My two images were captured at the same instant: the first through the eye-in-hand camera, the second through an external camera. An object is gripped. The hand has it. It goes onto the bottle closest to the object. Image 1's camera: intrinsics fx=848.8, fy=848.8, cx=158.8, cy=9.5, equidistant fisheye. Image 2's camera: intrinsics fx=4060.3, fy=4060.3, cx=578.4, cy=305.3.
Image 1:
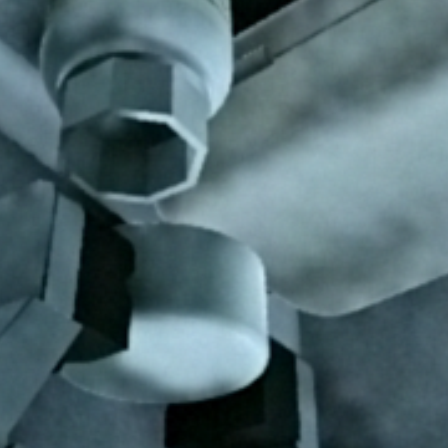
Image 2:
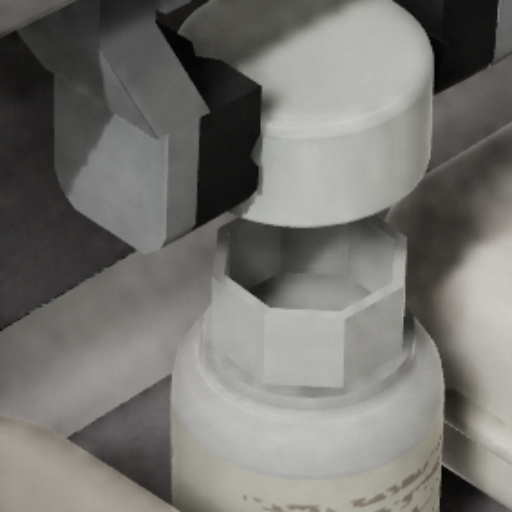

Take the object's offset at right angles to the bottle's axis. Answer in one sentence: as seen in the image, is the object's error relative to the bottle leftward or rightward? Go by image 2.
Its error is leftward.
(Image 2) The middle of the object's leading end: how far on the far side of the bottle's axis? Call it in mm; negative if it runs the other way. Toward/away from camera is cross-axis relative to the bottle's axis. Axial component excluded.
-5
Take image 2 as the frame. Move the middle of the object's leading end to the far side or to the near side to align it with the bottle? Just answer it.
far side
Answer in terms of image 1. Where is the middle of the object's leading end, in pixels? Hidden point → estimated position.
[160, 276]
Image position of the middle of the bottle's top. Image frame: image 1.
[130, 158]
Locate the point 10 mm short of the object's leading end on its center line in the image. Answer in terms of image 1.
[158, 339]
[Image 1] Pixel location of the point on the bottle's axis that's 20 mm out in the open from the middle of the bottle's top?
[123, 268]
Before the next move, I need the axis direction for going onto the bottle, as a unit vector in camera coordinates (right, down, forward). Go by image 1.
[0.02, -0.67, 0.75]
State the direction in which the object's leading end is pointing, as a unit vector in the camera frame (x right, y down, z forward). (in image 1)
[0.02, -0.67, 0.74]
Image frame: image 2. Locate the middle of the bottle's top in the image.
[310, 256]
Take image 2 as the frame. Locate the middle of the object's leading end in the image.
[301, 149]
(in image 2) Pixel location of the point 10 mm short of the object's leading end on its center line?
[302, 78]
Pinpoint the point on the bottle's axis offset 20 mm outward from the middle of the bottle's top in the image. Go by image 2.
[313, 122]
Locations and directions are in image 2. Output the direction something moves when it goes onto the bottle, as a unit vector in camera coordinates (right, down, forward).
[-0.06, 0.77, 0.63]
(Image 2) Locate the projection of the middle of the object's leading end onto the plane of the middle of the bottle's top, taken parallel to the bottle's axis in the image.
[299, 285]
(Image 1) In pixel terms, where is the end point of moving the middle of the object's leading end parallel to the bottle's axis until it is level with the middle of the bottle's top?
[163, 166]
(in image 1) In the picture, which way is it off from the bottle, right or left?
right
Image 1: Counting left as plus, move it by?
5 mm
